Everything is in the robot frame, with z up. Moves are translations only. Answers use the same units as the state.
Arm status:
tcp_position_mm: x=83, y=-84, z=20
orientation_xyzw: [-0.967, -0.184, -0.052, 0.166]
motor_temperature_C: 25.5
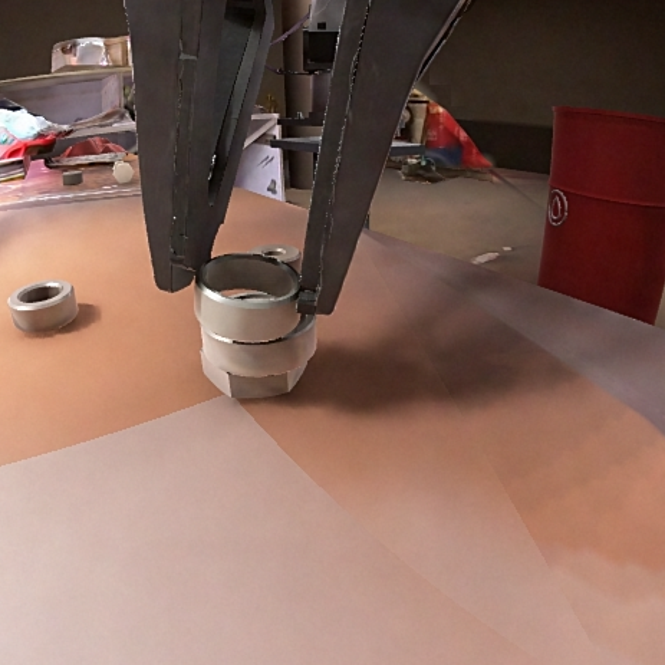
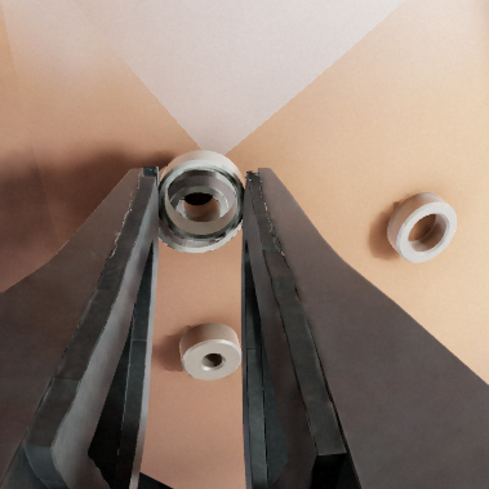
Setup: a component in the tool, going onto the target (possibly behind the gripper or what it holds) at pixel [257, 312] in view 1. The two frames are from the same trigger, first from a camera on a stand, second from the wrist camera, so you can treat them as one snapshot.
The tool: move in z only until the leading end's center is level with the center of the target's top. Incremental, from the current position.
x=0, y=0, z=-4
